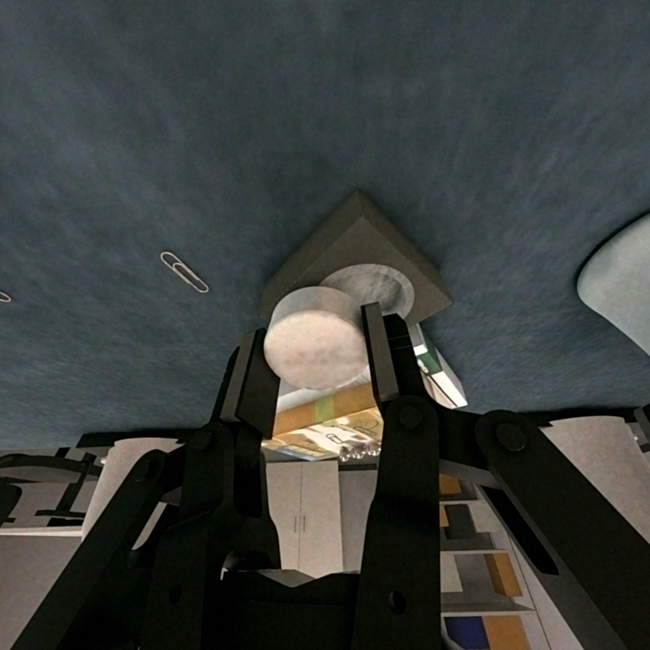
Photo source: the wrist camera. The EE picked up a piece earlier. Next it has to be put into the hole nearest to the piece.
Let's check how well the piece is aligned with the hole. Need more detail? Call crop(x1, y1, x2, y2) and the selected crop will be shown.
crop(220, 140, 490, 410)
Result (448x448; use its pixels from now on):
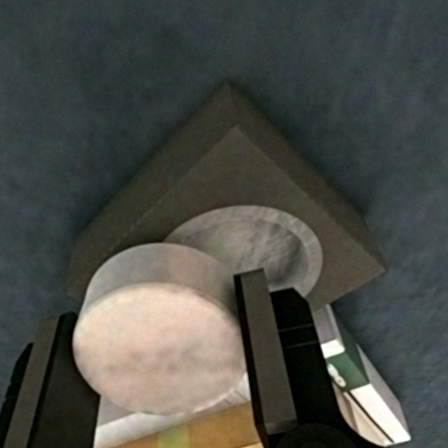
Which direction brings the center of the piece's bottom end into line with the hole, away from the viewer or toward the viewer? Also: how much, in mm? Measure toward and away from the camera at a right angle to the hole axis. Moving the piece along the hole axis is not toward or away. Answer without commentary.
away, 6.4 mm
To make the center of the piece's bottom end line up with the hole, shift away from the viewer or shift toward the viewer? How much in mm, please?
away, 6.4 mm
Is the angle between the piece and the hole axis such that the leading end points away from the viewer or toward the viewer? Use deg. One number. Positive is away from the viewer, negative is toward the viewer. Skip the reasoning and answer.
14
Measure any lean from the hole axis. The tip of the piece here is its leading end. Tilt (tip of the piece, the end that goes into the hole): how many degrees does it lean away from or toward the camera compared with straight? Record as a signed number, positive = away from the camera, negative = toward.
14°
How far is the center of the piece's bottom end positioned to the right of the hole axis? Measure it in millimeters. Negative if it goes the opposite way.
-19.7
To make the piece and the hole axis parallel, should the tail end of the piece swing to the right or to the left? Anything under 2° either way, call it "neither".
right
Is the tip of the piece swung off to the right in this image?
Yes.
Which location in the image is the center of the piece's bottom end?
(165, 313)
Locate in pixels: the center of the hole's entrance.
(235, 275)
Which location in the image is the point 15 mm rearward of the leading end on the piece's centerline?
(160, 353)
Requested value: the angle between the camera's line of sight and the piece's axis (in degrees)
38°
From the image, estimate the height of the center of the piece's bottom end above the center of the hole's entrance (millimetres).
17.1 mm
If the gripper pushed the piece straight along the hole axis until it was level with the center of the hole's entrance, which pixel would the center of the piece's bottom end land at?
(164, 266)
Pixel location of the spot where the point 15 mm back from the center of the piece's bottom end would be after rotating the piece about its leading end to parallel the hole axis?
(165, 363)
